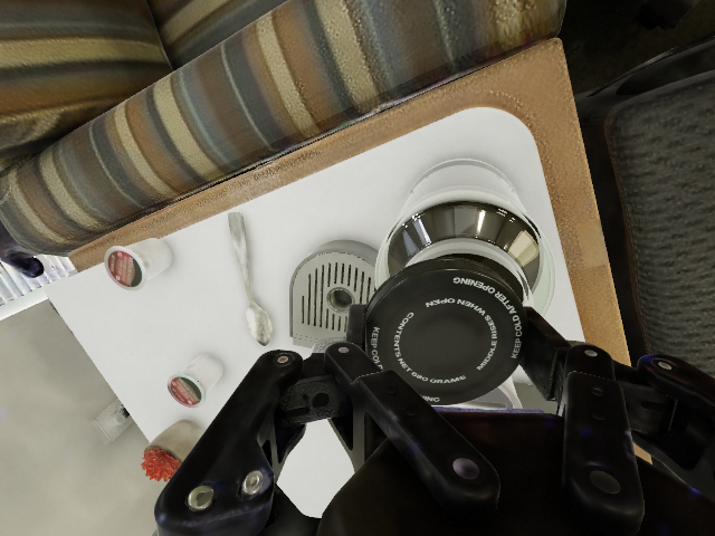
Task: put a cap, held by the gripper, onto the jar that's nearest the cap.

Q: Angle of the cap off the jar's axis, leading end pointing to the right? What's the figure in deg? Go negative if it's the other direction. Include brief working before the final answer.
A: Leading end at x=440, y=330
10 mm back along its center line: x=445, y=344
If it were straight, that would be at x=439, y=343
The difference has a component of 5.6 px to the right
At about 2.58 px/mm, that's 5.6 / 2.58 = 2.2 mm
Its tail end leans asin(2.2 / 10) = 13° that way, so its leading end points to the left
Answer: -13
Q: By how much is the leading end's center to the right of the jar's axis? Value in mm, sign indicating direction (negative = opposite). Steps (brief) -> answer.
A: Leading end at x=440, y=330, jar at x=460, y=312
Gap along the axis ≈ 12.2 mm
Pushed straight on, it lands at x=442, y=316
Its miss has a component of 18.3 px to the left
Scale that way ≈ 2.3 px/mm
Offset = 18.3 / 2.3 = 8.0 mm
Answer: -8.0
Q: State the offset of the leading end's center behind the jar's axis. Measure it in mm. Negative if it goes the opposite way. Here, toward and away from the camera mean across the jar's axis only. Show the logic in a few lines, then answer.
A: Leading end at x=440, y=330, jar at x=460, y=312
Gap along the axis ≈ 12.2 mm
Pushed straight on, it lands at x=442, y=316
Its miss has a component of 5.1 px away from the viewer
Scale that way ≈ 1.96 px/mm
Offset = 5.1 / 1.96 = 2.6 mm
Answer: 2.6
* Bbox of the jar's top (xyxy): [393, 249, 533, 367]
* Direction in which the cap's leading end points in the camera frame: [0.02, -0.41, 0.91]
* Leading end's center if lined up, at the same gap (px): x=460, y=326
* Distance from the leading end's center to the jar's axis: 8.4 mm
